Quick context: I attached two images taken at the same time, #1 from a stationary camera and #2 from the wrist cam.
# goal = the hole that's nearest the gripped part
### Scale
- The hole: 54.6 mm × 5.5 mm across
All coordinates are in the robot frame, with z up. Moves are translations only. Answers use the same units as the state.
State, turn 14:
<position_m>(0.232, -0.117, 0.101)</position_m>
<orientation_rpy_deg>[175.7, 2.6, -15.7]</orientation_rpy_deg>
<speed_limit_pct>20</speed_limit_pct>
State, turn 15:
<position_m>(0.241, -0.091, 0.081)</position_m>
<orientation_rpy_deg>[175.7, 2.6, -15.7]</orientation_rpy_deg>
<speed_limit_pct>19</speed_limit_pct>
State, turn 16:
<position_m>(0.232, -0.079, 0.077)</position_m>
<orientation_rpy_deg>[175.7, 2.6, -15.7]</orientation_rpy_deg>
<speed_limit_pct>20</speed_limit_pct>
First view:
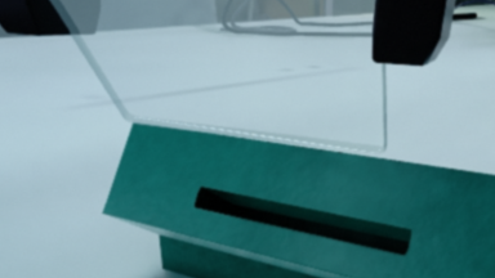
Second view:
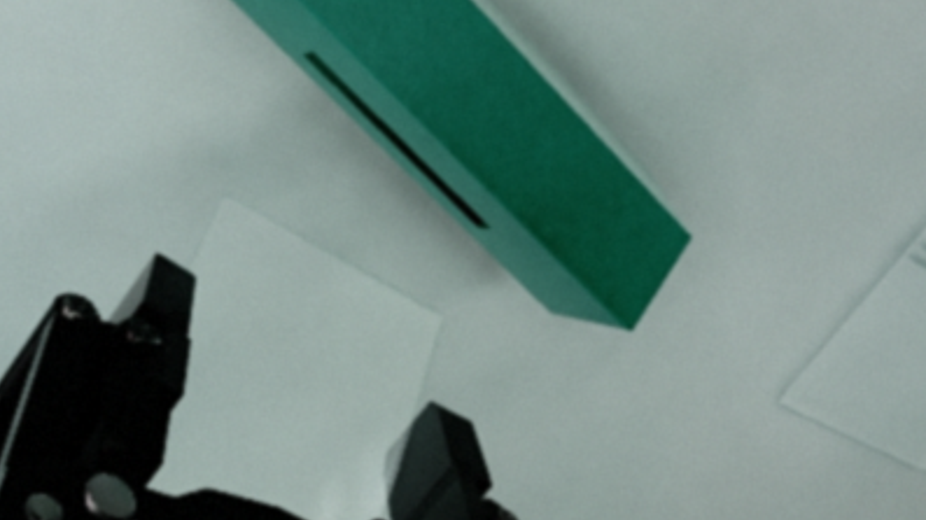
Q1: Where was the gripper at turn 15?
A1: (0.241, -0.091, 0.081)

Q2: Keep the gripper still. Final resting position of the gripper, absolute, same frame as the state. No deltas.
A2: (0.232, -0.079, 0.077)
